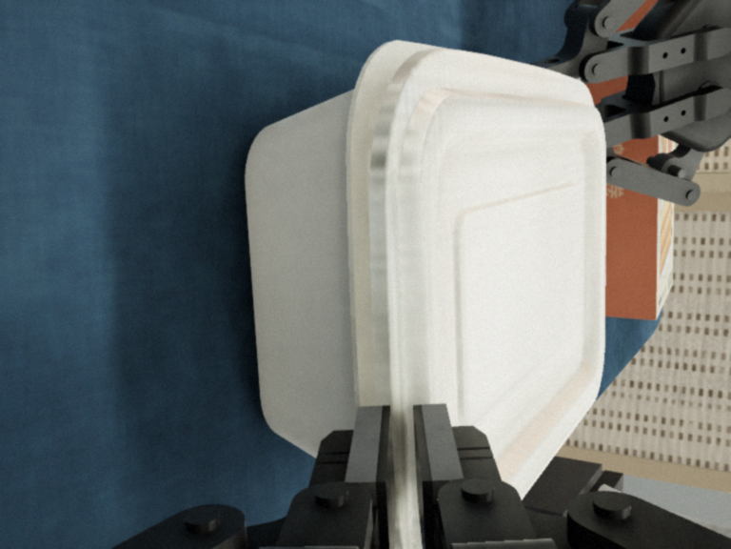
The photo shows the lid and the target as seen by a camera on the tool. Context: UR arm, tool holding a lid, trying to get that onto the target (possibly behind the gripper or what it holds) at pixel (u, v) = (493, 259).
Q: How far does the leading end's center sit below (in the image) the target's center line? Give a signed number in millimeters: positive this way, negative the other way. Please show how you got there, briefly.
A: Leading end at (519, 282), target at (493, 259)
Gap along the axis ≈ 12.7 mm
Pushed straight on, it lands at (480, 280)
Its miss has a component of 22.2 px toward the bottom of the picture
Scale that way ≈ 3.09 px/mm
Offset = 22.2 / 3.09 = 7.2 mm
Final answer: 7.2

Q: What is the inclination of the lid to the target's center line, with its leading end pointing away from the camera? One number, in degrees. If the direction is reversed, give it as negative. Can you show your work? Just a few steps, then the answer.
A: If it were straight, the lid would be seen about 73° from end-on
It's seen about 72° from end-on
Its tail end leans 73 - 72 = 1° nearer to the camera, so its leading end points further from the camera
Final answer: 1

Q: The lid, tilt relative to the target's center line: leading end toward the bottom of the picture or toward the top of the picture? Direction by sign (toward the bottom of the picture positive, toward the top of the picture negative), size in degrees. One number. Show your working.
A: Leading end at (519, 282)
10 mm back along its center line: (551, 284)
If it were straight, that would be at (551, 284)
The difference has a component of 0.2 px toward the top of the picture
At about 3.3 px/mm, that's 0.2 / 3.3 = 0.1 mm
Its tail end leans asin(0.1 / 10) = 1° that way, so its leading end points toward the bottom of the picture
Final answer: 1

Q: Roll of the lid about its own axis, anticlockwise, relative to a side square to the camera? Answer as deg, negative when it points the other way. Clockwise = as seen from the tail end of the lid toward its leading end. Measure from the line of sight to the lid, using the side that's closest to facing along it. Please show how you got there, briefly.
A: Across its leading end, its midline runs from (517, 65) to (520, 481)
Square to the camera, that would run from (530, 72) to (508, 493)
So it's rolled about 11° anticlockwise
Final answer: 11

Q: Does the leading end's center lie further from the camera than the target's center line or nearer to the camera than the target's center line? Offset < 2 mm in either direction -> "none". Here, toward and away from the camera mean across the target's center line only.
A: nearer

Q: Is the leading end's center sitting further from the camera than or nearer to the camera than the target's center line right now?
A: nearer

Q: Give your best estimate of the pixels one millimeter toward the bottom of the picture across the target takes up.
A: 3.0

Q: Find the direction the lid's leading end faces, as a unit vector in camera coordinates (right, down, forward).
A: [-0.87, -0.05, 0.49]
